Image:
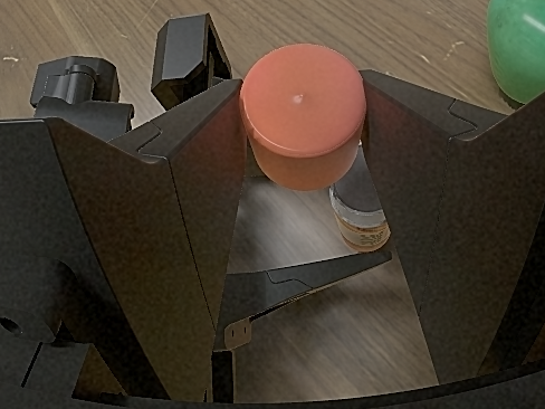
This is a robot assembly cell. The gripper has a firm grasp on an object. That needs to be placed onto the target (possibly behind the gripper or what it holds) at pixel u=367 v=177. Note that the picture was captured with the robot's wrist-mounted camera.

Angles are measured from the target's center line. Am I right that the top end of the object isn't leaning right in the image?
No
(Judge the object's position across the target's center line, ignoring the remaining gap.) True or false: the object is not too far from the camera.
False
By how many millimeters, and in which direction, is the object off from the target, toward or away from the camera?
4.2 mm away from the camera
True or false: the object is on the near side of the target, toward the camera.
False
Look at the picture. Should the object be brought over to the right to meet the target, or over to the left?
right
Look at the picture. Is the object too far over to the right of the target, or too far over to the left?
left
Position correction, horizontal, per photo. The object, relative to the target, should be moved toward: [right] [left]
Right
